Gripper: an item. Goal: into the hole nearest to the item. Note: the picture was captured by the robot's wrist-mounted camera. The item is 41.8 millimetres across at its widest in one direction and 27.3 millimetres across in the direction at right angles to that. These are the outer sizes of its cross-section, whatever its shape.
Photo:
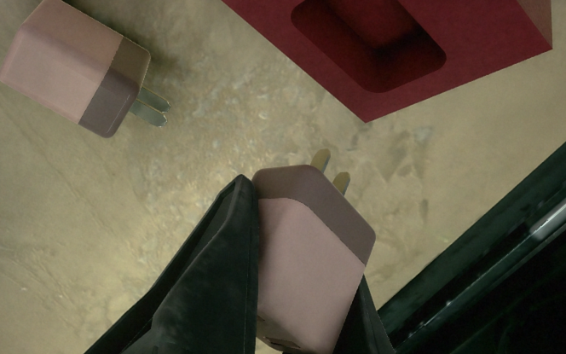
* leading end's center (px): [335, 161]
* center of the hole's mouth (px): [369, 39]
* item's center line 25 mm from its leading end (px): [308, 224]
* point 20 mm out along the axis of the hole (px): [361, 89]
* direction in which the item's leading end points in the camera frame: [0.38, -0.82, 0.42]
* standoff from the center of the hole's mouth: 25.8 mm
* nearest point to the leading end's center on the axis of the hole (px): [358, 105]
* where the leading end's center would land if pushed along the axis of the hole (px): [345, 101]
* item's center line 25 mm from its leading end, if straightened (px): [323, 227]
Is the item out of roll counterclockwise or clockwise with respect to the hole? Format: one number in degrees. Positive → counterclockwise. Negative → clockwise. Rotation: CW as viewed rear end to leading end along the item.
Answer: -7
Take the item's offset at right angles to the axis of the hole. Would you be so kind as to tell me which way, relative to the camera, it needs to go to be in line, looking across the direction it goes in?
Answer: Toward the camera
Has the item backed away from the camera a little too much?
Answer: Yes
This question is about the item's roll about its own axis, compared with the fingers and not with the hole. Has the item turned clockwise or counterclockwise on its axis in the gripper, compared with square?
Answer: clockwise
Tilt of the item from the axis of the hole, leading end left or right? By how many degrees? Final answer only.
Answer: 11° right
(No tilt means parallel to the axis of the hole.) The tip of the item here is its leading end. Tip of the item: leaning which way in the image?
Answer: Right
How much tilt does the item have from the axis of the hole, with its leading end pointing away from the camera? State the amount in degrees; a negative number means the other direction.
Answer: -1
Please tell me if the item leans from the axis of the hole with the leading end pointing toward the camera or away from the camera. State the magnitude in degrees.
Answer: 1° toward
